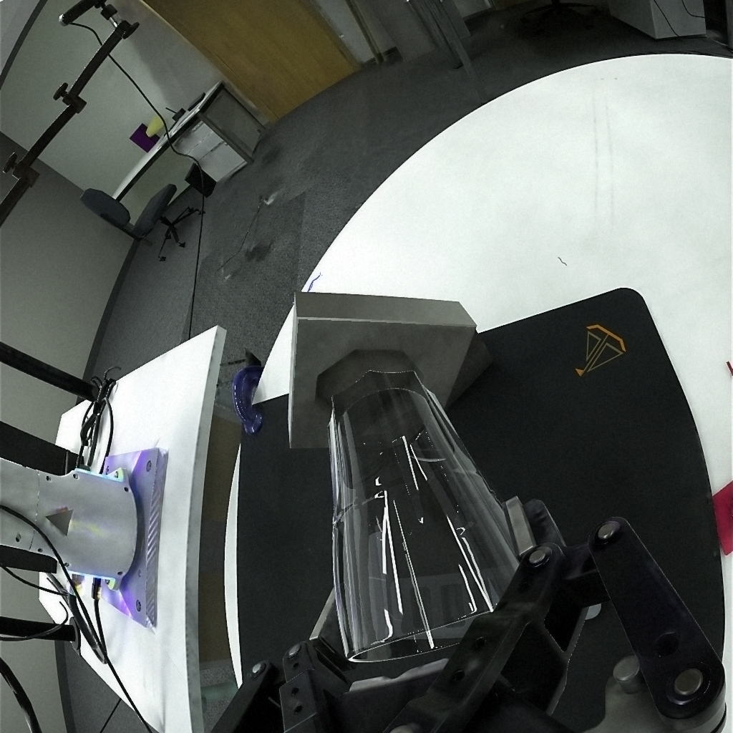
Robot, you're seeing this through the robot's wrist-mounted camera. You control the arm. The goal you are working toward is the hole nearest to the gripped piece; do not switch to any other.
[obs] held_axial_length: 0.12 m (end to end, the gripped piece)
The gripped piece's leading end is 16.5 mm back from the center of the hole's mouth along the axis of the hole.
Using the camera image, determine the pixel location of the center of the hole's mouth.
(369, 393)
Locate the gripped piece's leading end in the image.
(380, 409)
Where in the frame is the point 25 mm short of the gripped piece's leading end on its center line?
(391, 445)
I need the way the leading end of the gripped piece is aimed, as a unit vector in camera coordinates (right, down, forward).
[-0.19, -0.62, 0.76]
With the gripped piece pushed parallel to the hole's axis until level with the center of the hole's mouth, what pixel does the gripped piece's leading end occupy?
(374, 389)
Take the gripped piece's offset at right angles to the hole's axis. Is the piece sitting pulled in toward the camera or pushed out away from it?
Pulled in toward the camera, 1.8 mm.
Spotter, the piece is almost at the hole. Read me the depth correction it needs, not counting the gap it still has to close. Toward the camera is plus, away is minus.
-1.8 mm
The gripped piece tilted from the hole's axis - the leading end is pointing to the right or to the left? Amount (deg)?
0°
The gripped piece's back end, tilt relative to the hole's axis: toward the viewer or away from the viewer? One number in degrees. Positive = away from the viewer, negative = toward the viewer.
0
